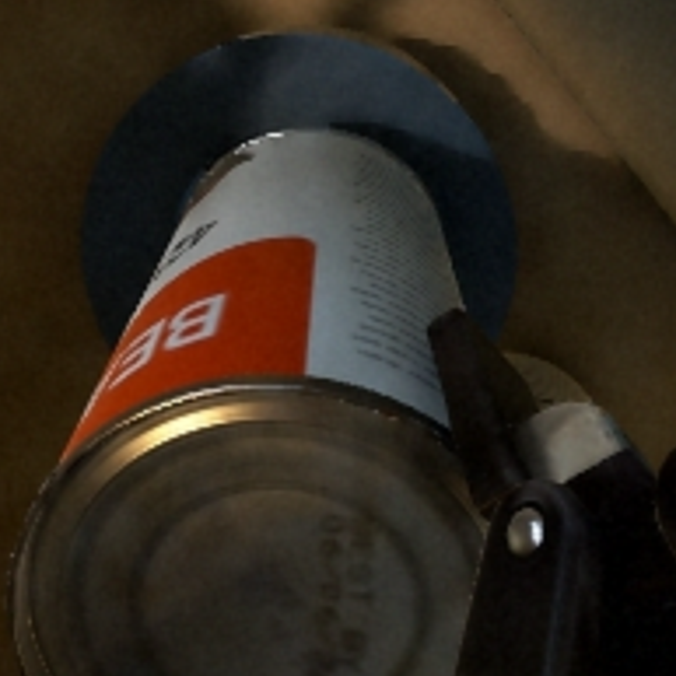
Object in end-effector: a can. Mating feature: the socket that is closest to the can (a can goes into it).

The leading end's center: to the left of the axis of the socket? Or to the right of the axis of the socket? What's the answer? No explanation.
right
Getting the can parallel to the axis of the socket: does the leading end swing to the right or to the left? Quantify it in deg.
3 deg right
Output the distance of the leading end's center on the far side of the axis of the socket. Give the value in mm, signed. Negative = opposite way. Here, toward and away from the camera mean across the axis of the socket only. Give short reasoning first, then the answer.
Leading end at [311, 254], socket at [295, 253]
Gap along the axis ≈ 16.3 mm
Pushed straight in, it lands at [315, 235]
Its miss has a component of 22.2 px nearer to the camera
Scale that way ≈ 3.2 px/mm
Offset = 22.2 / 3.2 = 6.9 mm
Answer: -6.9
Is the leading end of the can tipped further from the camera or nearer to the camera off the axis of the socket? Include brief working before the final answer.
If it were straight, the can would be seen about 20° from end-on
It's seen about 27° from end-on
Its rear end leans 27 - 20 = 7° further from the camera, so its leading end points nearer to the camera
Answer: nearer
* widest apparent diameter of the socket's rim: 250 px
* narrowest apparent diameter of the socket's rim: 240 px
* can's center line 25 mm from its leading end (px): [307, 300]
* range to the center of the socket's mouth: 23.9 cm
